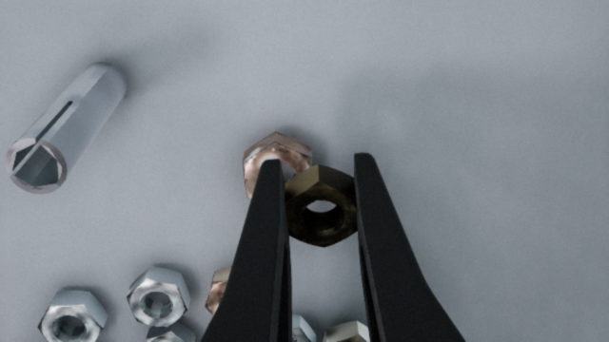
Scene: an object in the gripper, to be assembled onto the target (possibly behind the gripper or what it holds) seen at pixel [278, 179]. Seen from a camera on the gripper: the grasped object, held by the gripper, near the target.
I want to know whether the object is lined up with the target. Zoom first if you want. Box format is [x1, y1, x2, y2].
[200, 30, 430, 260]
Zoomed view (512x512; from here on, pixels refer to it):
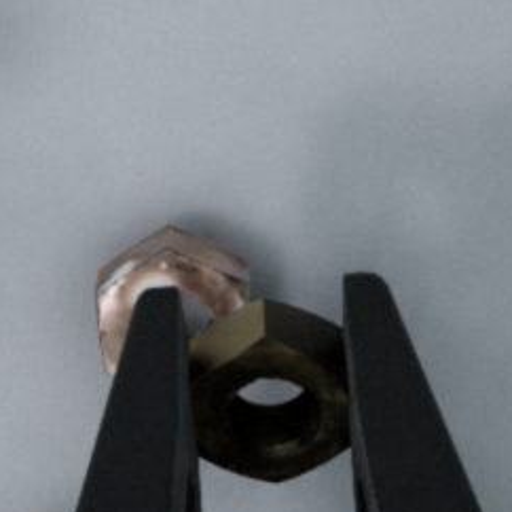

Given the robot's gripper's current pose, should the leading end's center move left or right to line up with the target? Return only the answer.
left

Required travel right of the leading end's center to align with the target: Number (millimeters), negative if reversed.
-9

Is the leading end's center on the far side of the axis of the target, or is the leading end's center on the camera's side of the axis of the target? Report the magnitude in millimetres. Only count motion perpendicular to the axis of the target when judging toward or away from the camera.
5 mm to the camera's side

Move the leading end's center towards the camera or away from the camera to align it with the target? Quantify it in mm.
5 mm away

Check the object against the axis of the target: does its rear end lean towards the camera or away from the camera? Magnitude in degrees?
11.6° away

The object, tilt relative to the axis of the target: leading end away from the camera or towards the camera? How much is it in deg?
11.6° towards

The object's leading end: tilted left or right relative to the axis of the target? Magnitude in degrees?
0.4° left

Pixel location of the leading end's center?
(268,368)

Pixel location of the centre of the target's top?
(175,331)

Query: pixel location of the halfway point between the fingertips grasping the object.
(263,311)

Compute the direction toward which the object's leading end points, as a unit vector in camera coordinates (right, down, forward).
[-0.01, -0.58, 0.81]

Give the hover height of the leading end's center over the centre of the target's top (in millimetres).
18

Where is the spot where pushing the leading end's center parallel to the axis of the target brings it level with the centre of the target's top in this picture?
(263,289)

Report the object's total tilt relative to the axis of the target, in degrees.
11.6
